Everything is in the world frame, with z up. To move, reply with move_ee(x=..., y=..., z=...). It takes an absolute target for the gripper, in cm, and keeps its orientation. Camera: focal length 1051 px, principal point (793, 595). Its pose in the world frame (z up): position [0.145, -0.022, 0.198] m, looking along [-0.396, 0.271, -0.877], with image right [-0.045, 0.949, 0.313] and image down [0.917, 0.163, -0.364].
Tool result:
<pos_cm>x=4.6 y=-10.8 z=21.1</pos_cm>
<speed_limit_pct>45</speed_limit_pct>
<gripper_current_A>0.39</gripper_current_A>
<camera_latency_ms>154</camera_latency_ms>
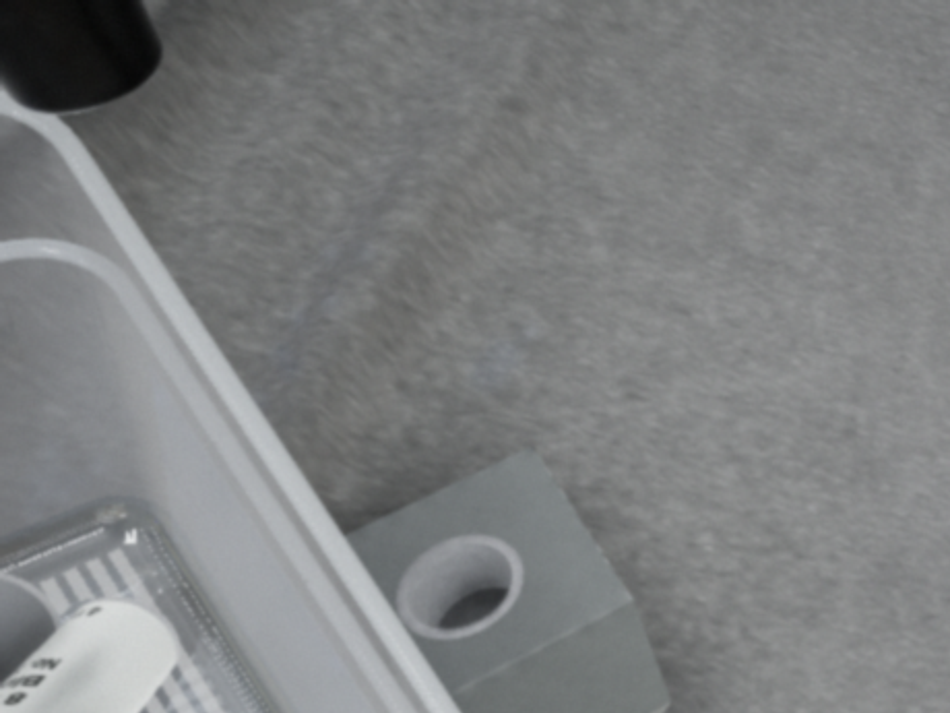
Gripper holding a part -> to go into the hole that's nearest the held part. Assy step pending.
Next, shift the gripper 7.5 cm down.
move_ee(x=4.6, y=-10.8, z=13.6)
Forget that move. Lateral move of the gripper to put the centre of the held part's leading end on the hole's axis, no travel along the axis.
move_ee(x=4.2, y=-10.5, z=21.1)
